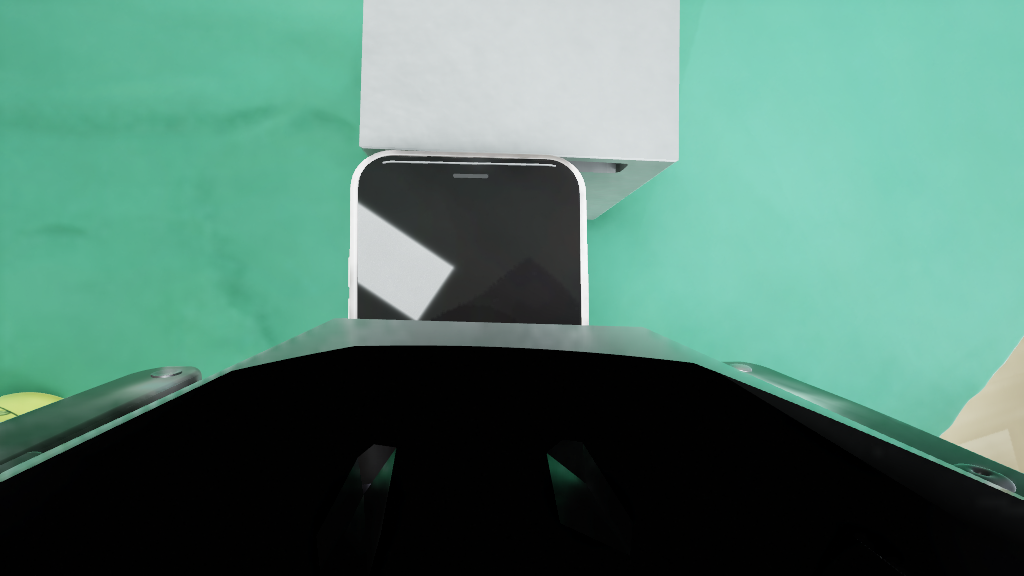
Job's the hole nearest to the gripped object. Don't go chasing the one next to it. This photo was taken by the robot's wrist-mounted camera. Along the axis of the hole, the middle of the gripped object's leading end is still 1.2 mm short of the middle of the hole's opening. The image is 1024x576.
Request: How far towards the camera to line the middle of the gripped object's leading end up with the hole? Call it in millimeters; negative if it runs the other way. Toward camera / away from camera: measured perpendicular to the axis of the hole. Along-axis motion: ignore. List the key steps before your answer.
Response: Leading end at (471, 155), hole at (518, 164)
Gap along the axis ≈ 1.2 mm
Pushed straight in, it lands at (471, 152)
Its miss has a component of 10.6 px nearer to the camera
Scale that way ≈ 0.95 px/mm
Offset = 10.6 / 0.95 = 11.2 mm
Answer: -11.2

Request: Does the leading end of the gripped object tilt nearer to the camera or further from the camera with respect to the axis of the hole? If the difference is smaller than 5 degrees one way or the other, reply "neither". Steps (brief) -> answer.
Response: If it were straight, the gripped object would be seen about 72° from end-on
It's seen about 71° from end-on
Its back end leans 72 - 71 = 1° nearer to the camera, so its leading end points further from the camera
Answer: neither

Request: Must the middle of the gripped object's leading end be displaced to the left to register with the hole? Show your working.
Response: Leading end at (471, 155), hole at (518, 164)
Gap along the axis ≈ 1.2 mm
Pushed straight in, it lands at (471, 152)
Its miss has a component of 47.0 px to the left
Scale that way ≈ 2.95 px/mm
Offset = 47.0 / 2.95 = 15.9 mm
Answer: No

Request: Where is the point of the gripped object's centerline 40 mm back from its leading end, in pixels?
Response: (471, 278)

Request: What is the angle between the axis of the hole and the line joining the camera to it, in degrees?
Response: 73 degrees

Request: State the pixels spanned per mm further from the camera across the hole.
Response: 0.9

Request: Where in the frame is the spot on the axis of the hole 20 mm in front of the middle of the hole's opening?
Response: (517, 220)

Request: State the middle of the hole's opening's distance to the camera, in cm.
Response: 16.3 cm

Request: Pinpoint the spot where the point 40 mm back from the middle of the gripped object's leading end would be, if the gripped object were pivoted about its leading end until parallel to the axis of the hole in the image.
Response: (468, 278)

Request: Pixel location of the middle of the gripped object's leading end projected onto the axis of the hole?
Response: (518, 167)

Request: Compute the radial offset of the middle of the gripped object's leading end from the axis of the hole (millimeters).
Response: 19.5 mm
